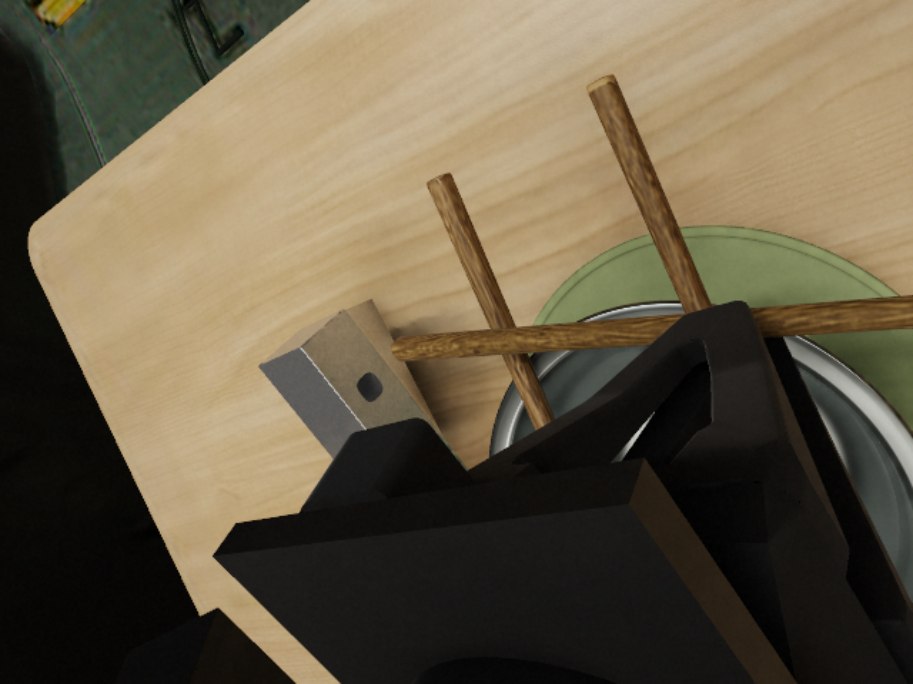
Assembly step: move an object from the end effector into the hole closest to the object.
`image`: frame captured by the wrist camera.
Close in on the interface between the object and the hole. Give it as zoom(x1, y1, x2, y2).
zoom(260, 270, 430, 440)
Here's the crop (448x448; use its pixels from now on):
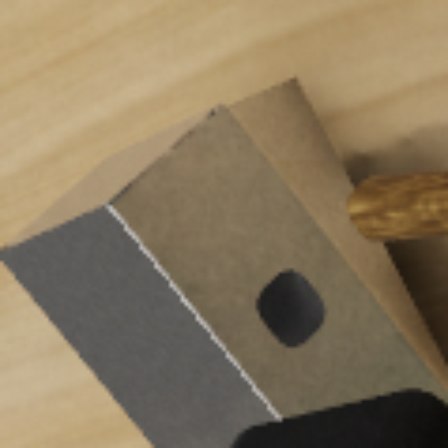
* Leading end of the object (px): (372, 208)
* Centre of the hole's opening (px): (291, 308)
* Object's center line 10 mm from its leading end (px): (416, 205)
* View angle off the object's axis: 32°
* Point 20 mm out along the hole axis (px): (373, 281)
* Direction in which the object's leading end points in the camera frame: [-0.59, 0.05, 0.81]
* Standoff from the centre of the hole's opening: 26 mm
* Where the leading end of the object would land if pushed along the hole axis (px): (265, 248)
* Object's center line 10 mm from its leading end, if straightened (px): (417, 191)

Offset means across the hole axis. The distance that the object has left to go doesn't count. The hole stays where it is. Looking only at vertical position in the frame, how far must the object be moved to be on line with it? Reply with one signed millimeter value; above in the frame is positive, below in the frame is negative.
-9 mm

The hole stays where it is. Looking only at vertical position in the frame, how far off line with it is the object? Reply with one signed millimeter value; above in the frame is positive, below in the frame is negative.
+9 mm

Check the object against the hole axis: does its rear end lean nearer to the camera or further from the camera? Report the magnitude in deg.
Nearer, 4°

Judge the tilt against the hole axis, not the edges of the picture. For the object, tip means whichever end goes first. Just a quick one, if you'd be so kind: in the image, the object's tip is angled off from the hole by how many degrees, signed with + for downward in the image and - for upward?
-9°
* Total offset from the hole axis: 9 mm
